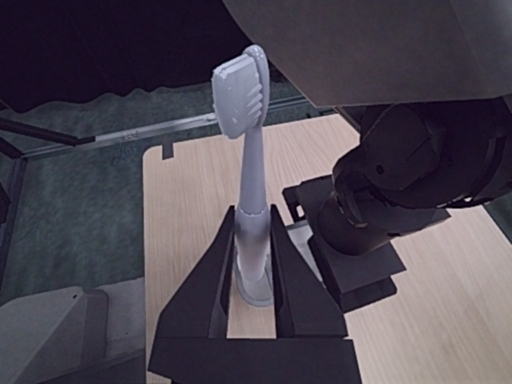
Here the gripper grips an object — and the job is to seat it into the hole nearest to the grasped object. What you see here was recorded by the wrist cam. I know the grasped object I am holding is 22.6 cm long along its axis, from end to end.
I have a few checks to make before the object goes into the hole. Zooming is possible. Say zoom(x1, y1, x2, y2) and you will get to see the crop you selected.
zoom(180, 210, 320, 350)
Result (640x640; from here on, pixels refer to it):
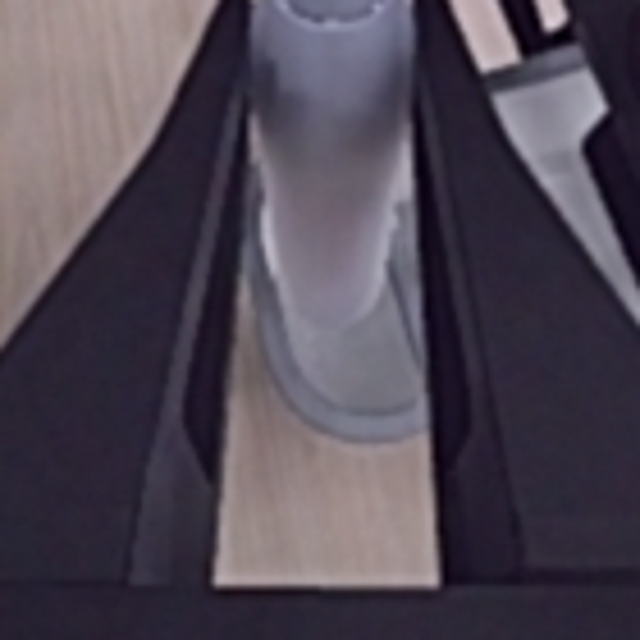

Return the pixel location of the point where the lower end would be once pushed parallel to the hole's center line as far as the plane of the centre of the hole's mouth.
[330, 284]

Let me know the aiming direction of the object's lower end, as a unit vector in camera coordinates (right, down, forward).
[-0.02, 0.54, 0.84]

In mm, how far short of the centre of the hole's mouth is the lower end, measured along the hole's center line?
Unclear when looking along the axis: probably 0 to 21 mm. A side view would help.

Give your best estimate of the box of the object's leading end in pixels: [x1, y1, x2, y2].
[279, 226, 380, 330]

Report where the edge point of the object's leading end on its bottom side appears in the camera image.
[329, 330]

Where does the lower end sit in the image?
[330, 276]

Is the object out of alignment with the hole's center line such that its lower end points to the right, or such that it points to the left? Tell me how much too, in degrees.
1° left

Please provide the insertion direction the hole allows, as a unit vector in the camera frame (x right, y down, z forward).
[0.00, 0.46, 0.89]

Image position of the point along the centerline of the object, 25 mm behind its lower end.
[330, 247]

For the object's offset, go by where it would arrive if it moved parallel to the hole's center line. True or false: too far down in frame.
True

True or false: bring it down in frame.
False

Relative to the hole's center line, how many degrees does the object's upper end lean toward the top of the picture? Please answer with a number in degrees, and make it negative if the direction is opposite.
5

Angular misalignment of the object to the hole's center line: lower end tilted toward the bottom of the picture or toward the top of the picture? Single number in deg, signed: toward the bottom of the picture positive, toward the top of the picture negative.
5

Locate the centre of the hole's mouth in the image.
[331, 276]
